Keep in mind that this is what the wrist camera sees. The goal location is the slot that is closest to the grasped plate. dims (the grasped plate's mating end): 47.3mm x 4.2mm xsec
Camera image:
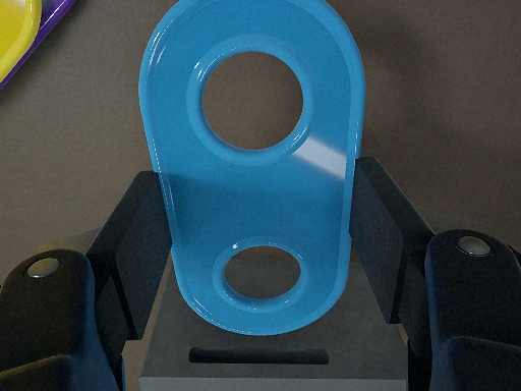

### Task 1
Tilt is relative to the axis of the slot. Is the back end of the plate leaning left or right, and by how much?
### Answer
Left, 6°
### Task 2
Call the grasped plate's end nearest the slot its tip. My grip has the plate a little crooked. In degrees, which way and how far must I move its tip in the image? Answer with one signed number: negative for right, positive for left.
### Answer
6°
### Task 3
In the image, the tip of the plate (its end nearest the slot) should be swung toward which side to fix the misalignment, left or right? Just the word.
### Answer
left
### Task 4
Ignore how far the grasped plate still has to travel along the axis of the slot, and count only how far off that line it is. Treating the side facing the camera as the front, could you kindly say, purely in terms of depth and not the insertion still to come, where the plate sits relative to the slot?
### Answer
Behind it
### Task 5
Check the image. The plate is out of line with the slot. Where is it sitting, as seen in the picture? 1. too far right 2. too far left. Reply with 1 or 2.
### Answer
1
